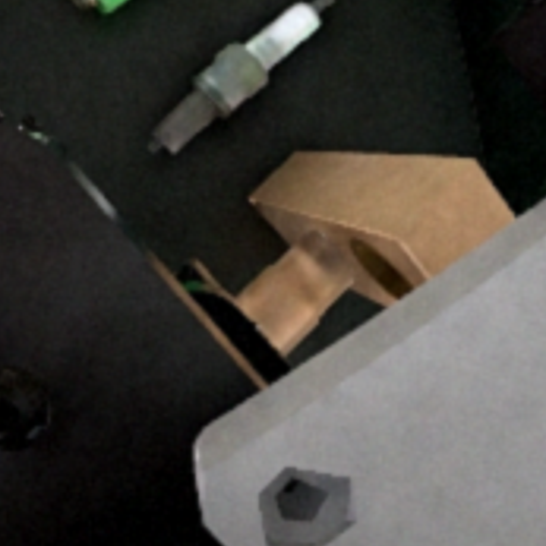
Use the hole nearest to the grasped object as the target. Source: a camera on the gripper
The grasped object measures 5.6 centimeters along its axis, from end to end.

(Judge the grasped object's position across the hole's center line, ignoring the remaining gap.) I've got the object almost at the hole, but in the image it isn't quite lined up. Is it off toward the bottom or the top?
top
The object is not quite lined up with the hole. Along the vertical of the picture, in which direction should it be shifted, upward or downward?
Downward
